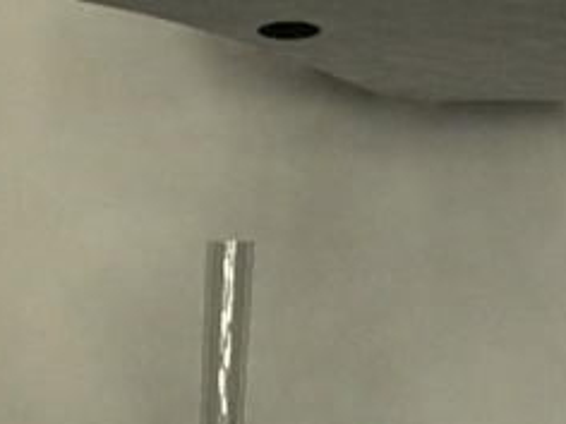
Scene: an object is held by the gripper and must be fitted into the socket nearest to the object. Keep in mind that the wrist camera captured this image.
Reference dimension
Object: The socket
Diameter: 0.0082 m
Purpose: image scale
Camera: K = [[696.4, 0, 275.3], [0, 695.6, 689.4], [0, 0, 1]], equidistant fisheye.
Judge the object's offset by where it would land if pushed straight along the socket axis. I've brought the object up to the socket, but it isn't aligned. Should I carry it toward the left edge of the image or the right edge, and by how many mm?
The right edge, 8.1 mm

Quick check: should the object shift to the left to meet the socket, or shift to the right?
It should shift to the right.

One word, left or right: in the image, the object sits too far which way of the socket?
left

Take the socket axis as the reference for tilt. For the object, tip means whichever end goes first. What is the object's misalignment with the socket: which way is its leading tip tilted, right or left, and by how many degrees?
Right, 5 degrees
